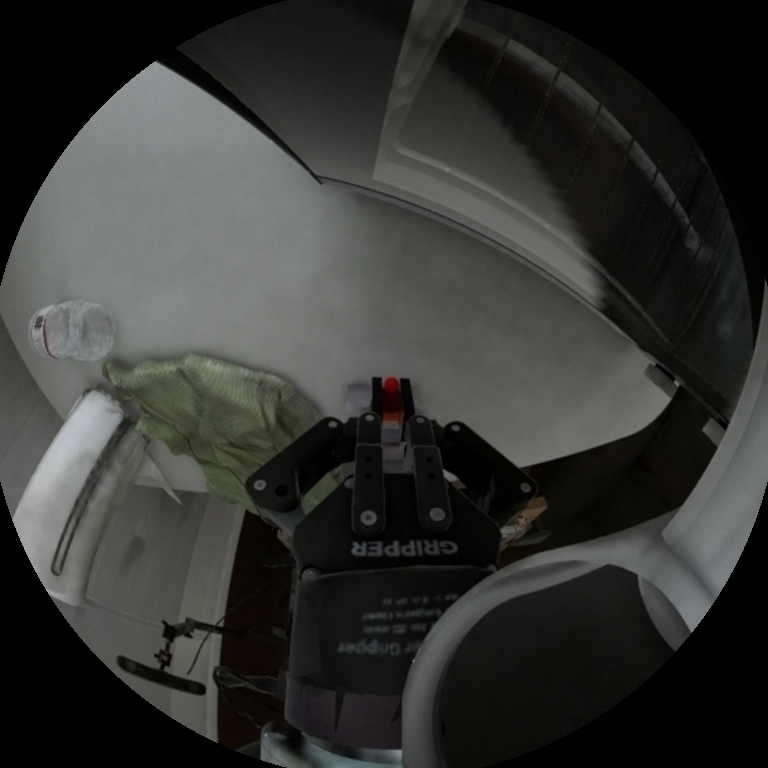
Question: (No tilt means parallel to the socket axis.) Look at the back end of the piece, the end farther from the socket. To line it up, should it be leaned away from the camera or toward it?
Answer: Toward it

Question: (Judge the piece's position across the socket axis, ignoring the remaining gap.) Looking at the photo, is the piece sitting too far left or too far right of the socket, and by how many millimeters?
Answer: Too far left, 3 mm

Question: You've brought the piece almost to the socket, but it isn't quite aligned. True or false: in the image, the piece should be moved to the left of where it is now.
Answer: False
